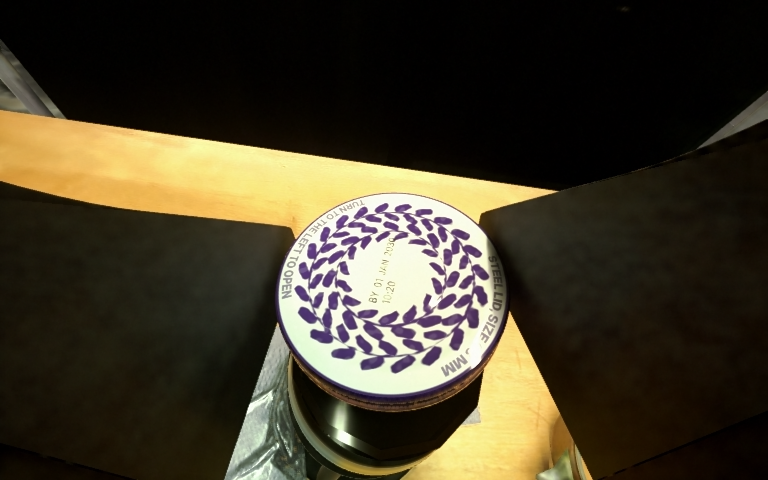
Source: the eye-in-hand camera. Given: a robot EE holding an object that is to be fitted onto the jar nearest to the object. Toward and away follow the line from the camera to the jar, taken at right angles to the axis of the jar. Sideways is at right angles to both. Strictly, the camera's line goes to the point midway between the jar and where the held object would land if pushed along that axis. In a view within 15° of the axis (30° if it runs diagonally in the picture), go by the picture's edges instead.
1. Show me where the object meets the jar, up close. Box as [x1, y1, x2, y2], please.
[170, 10, 640, 480]
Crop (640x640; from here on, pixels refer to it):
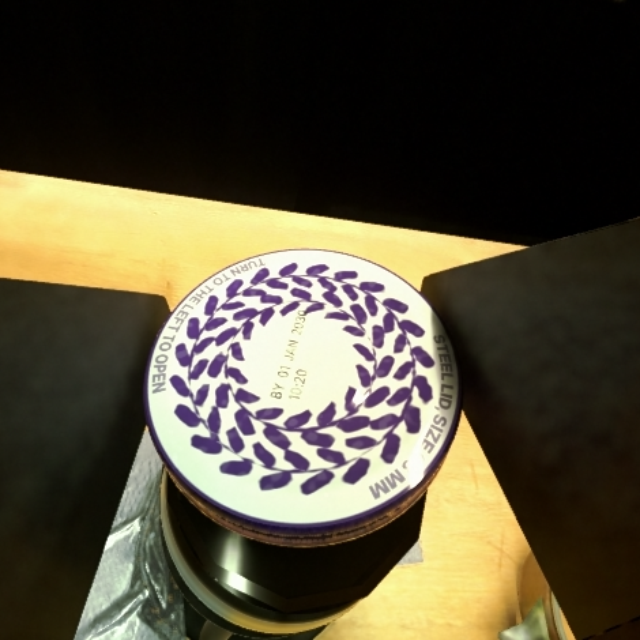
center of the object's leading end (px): x=301, y=376
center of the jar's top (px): x=302, y=445
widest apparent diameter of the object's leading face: 304 px
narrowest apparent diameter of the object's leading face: 276 px
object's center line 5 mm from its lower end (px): x=300, y=365
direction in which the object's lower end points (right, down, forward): [0.06, 0.61, 0.79]
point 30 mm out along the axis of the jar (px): x=333, y=394
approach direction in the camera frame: [-0.14, 0.56, 0.82]
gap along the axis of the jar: 9.4 mm
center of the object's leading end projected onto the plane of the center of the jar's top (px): x=294, y=392
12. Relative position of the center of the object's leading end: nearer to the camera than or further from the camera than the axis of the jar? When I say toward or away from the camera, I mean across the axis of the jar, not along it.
further
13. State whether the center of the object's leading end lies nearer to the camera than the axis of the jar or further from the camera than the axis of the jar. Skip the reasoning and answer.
further
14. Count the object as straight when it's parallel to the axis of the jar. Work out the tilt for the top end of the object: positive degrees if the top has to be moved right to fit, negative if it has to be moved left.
+12°
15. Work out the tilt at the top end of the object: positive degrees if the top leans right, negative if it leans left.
-12°
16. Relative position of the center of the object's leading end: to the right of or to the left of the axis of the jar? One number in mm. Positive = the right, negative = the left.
-6.9
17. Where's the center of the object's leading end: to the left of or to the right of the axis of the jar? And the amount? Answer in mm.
6.9 mm left
